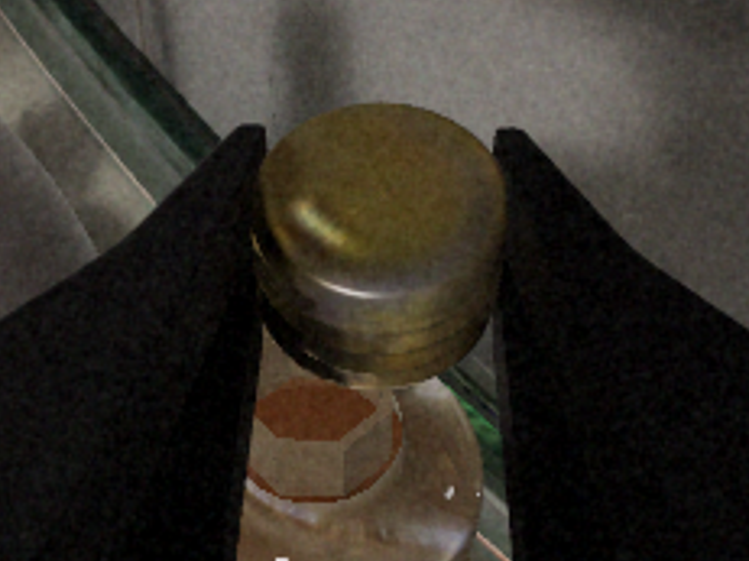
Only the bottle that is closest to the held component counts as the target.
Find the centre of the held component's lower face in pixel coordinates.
(375, 284)
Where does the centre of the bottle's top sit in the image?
(310, 380)
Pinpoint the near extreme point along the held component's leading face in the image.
(380, 390)
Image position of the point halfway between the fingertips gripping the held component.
(379, 168)
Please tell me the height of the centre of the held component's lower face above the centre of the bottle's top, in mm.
17 mm
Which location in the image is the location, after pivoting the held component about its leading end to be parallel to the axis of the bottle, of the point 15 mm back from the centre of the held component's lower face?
(377, 199)
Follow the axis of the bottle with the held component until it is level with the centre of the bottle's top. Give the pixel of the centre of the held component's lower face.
(373, 362)
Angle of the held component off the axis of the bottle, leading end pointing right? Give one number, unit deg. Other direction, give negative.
0
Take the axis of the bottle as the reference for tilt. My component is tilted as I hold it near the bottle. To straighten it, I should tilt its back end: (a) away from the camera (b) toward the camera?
a
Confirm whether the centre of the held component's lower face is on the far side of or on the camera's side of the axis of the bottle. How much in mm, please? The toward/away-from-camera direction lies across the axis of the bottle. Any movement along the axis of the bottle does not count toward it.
far side, 2 mm
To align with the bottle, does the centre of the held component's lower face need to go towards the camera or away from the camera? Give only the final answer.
towards
